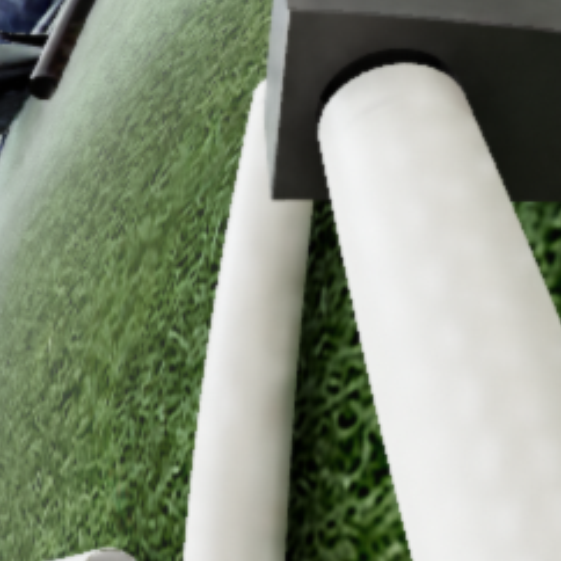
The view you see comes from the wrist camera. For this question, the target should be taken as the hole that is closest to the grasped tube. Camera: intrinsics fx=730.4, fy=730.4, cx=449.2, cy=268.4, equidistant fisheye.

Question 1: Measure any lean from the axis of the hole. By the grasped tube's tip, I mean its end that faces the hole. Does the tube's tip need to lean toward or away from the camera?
It needs to lean away from the camera.
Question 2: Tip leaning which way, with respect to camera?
Toward the camera.
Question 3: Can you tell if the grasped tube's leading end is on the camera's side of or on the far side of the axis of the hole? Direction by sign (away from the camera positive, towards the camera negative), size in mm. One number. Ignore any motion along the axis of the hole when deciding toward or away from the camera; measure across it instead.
-0.5
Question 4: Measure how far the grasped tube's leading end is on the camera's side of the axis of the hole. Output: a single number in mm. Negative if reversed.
0.5
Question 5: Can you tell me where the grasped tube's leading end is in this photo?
[394, 124]
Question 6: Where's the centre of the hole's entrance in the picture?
[391, 115]
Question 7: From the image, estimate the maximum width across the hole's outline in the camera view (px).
152
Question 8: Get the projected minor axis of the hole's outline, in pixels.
122
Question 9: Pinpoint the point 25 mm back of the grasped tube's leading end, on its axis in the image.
[423, 217]
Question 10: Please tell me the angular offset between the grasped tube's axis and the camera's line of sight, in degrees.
42
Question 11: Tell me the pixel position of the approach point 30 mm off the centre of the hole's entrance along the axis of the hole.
[423, 214]
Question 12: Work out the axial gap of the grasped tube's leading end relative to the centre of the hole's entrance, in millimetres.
4.1
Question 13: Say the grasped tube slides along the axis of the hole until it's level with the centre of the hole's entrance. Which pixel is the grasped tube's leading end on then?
[390, 113]
